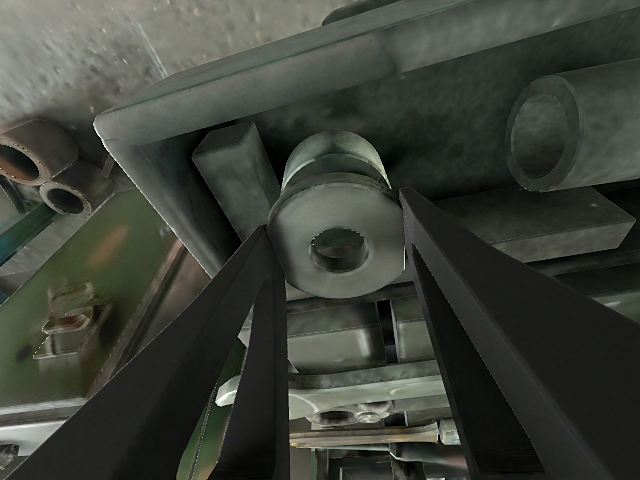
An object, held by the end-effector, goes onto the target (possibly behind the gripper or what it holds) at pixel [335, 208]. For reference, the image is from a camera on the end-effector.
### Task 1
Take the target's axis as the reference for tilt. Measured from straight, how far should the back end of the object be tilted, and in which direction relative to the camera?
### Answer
2.5°, away from the camera
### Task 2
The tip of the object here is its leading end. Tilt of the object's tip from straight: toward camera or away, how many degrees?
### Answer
Away, 2.5°
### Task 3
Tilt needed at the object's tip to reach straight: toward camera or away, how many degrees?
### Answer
Toward, 2.5°
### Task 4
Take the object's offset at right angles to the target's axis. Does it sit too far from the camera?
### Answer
Yes.
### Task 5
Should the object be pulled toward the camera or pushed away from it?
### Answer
pulled
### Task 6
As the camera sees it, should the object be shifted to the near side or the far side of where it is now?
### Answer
the near side
